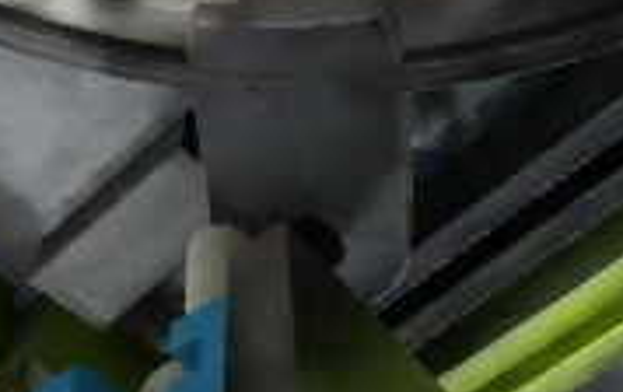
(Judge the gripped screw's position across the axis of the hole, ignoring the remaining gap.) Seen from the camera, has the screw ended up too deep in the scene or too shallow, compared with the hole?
Too deep
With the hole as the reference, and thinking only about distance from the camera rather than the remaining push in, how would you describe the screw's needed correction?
Closer to the camera
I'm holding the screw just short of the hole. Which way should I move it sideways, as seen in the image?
Right.
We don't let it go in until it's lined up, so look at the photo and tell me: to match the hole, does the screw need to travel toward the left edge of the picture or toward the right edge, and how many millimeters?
Toward the right edge, 5 mm
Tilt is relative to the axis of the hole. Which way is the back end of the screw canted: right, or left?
It's canted right.
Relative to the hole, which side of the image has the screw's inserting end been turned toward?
Left
